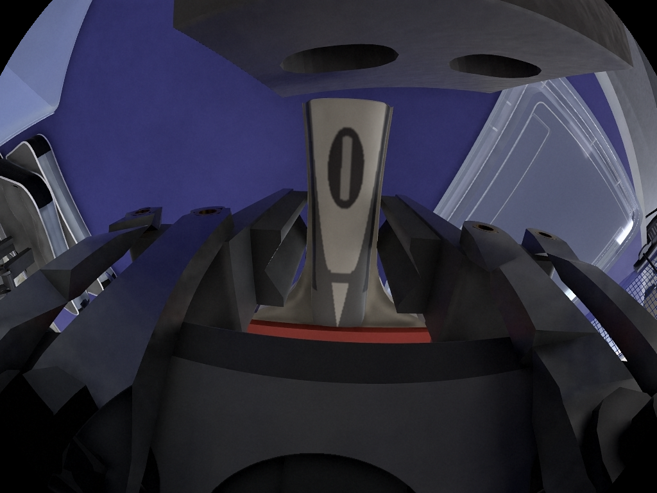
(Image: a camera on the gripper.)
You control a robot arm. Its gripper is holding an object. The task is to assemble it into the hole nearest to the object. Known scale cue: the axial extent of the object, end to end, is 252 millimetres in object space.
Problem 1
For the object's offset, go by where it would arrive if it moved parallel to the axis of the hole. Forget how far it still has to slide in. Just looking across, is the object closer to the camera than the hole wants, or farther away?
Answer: farther away
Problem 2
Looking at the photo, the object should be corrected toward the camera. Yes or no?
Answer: Yes
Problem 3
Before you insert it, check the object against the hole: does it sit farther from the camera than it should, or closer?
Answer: Farther
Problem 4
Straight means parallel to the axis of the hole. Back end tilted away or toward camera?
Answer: toward
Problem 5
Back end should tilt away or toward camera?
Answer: away
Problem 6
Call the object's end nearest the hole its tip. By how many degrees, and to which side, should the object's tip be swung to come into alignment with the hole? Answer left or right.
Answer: 8 degrees, left
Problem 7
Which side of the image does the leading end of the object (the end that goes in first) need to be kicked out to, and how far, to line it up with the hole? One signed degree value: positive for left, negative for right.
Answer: 8°
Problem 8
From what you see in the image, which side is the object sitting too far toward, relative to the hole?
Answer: The right
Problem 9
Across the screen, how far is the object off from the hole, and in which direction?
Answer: 1.1 mm to the right
